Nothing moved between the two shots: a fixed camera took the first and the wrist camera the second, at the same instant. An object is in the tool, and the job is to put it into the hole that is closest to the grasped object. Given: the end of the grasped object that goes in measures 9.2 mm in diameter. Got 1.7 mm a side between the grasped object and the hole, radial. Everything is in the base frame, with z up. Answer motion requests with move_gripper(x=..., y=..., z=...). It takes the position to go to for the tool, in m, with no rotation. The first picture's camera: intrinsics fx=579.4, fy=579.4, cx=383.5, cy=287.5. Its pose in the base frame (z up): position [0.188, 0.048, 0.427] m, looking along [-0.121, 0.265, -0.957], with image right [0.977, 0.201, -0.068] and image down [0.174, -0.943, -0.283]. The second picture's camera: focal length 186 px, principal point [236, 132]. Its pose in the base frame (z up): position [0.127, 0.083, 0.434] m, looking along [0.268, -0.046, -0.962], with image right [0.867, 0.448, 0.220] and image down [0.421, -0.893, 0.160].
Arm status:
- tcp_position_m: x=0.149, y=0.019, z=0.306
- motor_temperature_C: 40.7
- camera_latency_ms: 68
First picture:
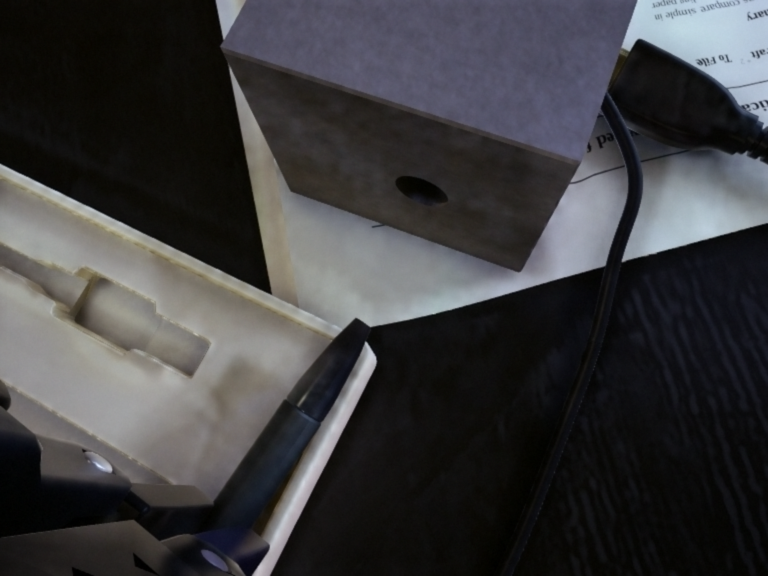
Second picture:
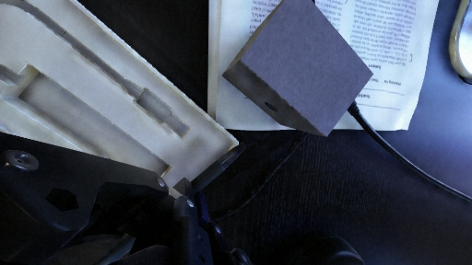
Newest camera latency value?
68 ms

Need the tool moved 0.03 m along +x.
move_gripper(x=0.179, y=0.019, z=0.306)
